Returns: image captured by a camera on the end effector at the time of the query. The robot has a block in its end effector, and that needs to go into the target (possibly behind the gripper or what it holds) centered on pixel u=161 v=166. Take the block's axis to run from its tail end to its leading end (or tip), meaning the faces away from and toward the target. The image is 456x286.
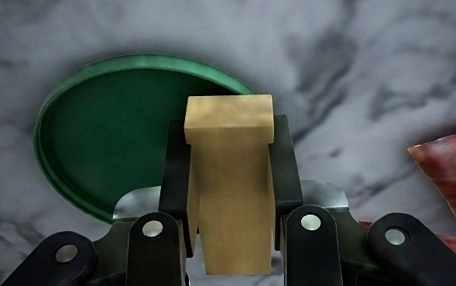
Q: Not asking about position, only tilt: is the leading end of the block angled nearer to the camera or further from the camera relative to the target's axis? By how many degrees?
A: further, 2 deg
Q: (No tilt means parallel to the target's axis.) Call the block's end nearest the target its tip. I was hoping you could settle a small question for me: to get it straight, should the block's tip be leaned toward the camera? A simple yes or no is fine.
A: Yes
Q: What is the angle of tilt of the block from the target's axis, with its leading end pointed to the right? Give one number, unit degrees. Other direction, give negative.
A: 1
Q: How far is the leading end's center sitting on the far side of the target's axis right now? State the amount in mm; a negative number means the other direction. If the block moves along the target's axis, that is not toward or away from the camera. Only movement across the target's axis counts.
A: 2
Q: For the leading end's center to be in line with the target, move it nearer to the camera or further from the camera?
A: nearer
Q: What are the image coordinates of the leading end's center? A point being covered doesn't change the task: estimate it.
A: (234, 180)
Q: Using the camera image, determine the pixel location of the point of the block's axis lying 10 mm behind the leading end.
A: (234, 202)
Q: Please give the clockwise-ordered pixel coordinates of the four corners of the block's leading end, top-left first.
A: (187, 95), (271, 93), (269, 242), (207, 243)
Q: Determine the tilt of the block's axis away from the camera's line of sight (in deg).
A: 48 deg
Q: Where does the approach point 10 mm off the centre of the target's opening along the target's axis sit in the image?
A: (157, 188)
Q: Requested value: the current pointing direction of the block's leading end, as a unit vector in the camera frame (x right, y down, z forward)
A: [0.00, -0.67, 0.74]
